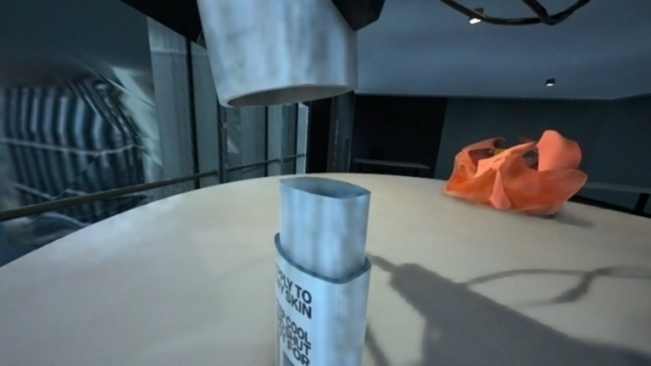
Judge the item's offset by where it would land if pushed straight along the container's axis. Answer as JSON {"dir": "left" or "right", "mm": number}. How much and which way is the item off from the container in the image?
{"dir": "left", "mm": 13.2}
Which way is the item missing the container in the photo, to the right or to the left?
It's missing it to the left.
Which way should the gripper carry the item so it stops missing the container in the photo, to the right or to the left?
It should carry it to the right.
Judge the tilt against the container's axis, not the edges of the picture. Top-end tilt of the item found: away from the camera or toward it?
The top end is tilted 4° toward the camera.
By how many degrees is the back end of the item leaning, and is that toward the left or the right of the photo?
8°, toward the left.
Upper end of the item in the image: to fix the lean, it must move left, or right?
right
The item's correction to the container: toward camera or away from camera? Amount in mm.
Away from camera, 15.3 mm.
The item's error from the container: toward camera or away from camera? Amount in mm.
Toward camera, 15.3 mm.
